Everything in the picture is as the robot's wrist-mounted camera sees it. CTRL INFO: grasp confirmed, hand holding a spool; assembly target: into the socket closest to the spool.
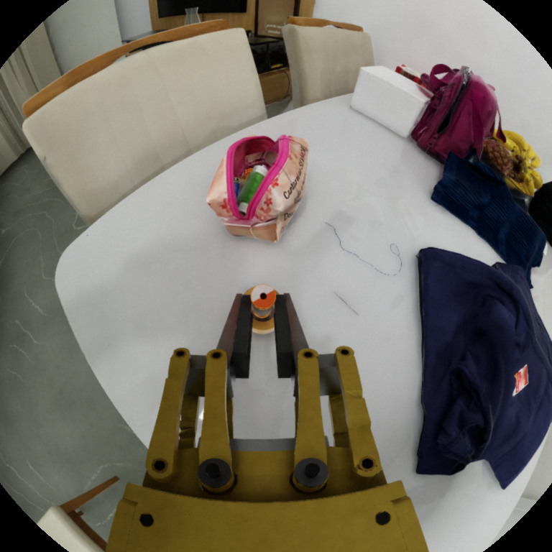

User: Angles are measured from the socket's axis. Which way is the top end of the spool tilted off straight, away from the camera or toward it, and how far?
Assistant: Toward the camera, 7 degrees
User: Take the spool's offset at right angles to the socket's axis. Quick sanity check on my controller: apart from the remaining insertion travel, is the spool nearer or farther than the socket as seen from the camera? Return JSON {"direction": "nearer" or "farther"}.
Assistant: {"direction": "nearer"}
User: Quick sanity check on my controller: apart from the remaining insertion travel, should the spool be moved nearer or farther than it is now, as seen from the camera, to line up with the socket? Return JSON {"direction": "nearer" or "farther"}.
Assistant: {"direction": "farther"}
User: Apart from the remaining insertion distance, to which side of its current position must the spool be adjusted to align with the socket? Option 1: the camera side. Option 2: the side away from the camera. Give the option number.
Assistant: 2
